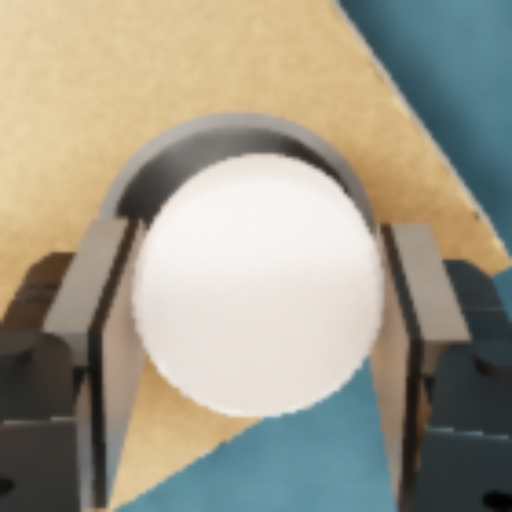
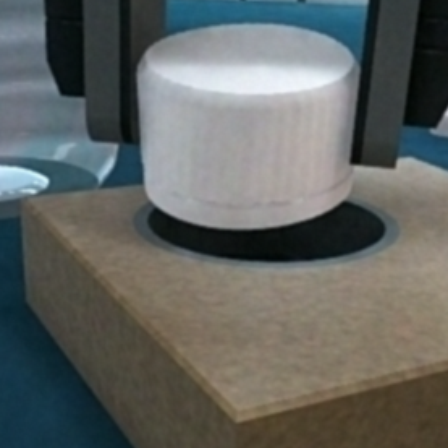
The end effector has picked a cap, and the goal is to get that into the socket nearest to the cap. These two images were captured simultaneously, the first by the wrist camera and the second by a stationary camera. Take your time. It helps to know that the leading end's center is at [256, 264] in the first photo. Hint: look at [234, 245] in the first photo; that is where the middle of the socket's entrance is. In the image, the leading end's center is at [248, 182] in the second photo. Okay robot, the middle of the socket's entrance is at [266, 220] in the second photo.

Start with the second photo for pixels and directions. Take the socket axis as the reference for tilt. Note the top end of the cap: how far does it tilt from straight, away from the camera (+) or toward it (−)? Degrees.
-11.4°

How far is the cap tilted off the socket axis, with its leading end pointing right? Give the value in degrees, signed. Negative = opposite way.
+0.6

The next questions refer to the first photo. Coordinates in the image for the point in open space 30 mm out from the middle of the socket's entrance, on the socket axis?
[231, 339]

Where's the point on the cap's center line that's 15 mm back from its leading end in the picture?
[256, 288]

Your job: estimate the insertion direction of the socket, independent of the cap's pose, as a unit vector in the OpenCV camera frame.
[0.02, -0.30, 0.95]

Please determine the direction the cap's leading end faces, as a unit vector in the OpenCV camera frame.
[0.03, -0.11, 0.99]

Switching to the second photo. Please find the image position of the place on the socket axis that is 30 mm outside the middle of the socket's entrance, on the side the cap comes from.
[276, 23]

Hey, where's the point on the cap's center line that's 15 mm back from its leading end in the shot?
[250, 90]

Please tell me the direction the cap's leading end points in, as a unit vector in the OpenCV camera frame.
[-0.03, 0.83, 0.55]

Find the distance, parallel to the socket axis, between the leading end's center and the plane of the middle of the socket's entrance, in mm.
6 mm

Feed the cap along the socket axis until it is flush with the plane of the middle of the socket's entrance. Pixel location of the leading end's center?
[246, 218]

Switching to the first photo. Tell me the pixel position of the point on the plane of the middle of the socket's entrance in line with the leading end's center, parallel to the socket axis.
[256, 248]

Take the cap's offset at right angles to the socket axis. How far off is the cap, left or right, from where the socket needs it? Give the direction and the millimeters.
3 mm right
